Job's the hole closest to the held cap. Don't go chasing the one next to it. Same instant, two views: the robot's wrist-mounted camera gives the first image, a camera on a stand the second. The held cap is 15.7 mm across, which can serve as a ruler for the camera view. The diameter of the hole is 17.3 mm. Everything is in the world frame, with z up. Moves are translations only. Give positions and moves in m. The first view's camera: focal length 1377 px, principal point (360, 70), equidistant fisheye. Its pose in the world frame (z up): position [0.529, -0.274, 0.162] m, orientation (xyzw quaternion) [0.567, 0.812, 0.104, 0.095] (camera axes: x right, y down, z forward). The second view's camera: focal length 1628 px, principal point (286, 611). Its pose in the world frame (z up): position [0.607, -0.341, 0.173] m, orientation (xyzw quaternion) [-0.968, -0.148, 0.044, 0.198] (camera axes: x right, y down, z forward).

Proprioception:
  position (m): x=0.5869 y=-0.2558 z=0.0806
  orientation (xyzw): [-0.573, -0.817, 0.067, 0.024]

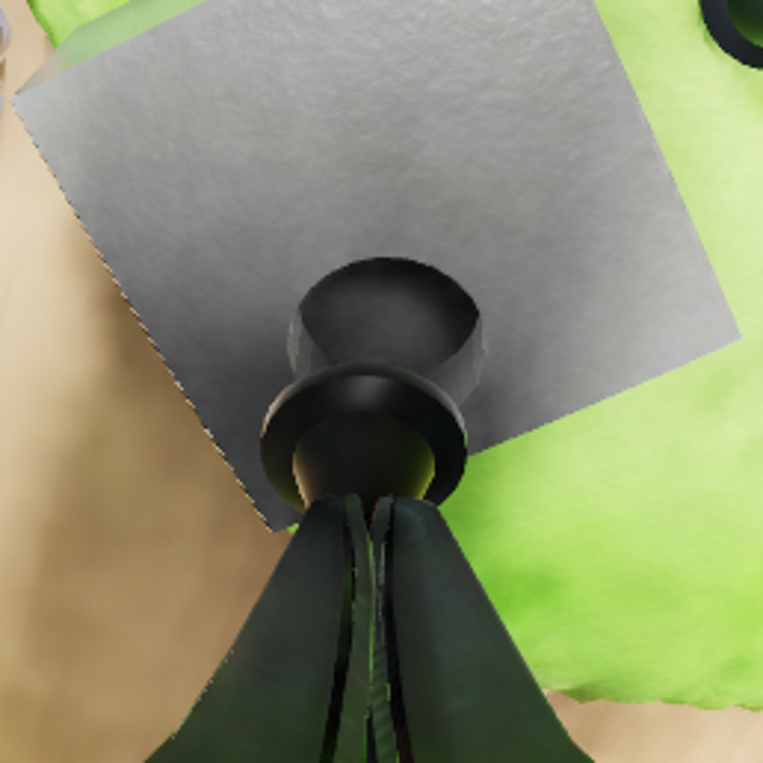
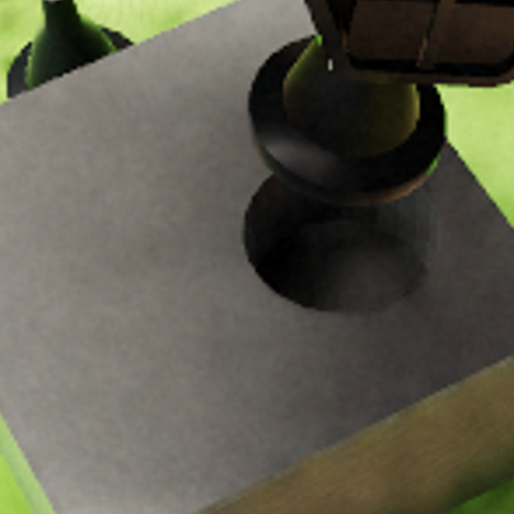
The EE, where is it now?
x=0.5869 y=-0.2558 z=0.0806

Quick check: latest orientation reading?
[-0.573, -0.817, 0.067, 0.024]

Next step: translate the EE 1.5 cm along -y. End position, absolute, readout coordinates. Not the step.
x=0.5869 y=-0.2708 z=0.0806
